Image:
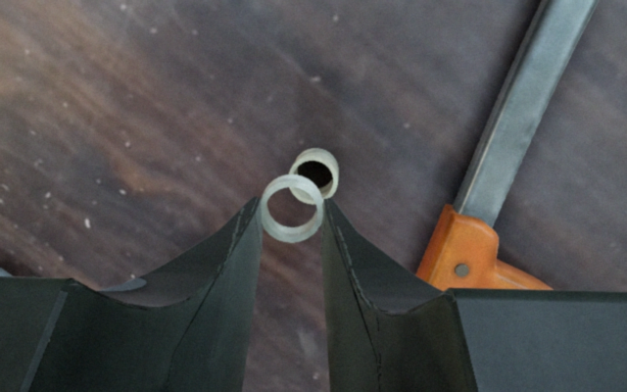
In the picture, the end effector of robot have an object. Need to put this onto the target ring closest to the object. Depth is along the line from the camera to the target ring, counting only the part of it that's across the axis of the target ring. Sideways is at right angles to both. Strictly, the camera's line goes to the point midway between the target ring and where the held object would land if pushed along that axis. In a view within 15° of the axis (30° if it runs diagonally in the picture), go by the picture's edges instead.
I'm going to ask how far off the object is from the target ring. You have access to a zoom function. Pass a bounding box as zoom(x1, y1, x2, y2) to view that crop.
zoom(260, 140, 390, 270)
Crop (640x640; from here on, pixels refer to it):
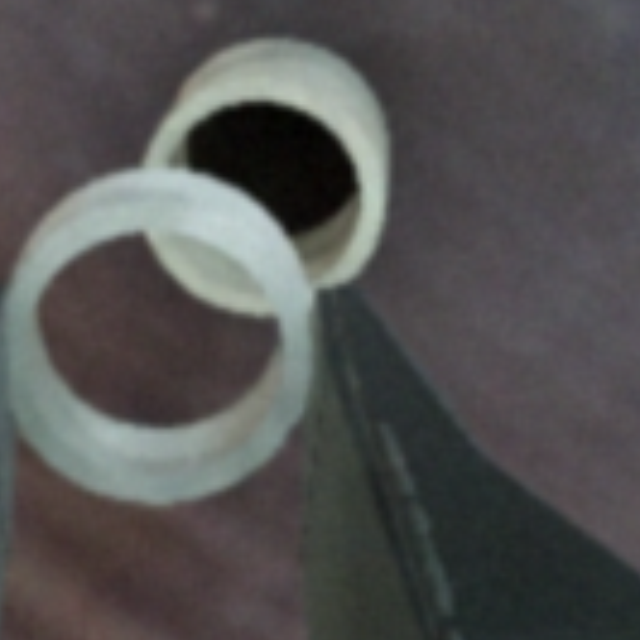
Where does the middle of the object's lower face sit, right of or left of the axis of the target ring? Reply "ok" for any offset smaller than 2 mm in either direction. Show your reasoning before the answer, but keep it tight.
Leading end at (159, 313), target ring at (261, 198)
Gap along the axis ≈ 34.8 mm
Pushed straight on, it lands at (211, 191)
Its miss has a component of 49.1 px left
Scale that way ≈ 11.68 px/mm
Offset = 49.1 / 11.68 = 4.2 mm
Answer: left
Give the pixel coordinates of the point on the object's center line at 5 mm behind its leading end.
(156, 335)
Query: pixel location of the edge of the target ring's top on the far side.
(219, 308)
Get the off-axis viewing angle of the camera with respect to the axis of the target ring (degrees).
15°
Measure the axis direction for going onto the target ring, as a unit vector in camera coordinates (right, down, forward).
[0.08, -0.28, 0.96]
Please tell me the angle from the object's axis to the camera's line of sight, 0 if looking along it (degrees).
17°
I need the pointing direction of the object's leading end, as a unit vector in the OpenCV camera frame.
[-0.01, -0.28, 0.96]
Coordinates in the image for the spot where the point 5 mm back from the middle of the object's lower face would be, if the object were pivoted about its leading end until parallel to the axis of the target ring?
(150, 335)
